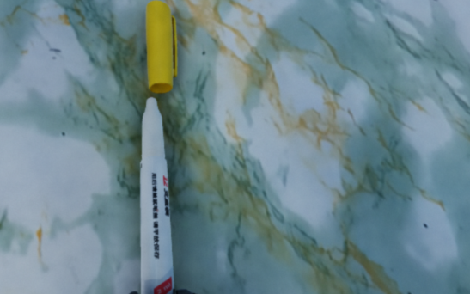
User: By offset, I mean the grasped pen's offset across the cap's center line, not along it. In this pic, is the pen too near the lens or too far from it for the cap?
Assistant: Too near
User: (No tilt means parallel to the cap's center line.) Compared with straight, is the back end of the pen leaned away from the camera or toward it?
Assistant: Toward the camera
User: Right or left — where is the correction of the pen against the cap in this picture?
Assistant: Right
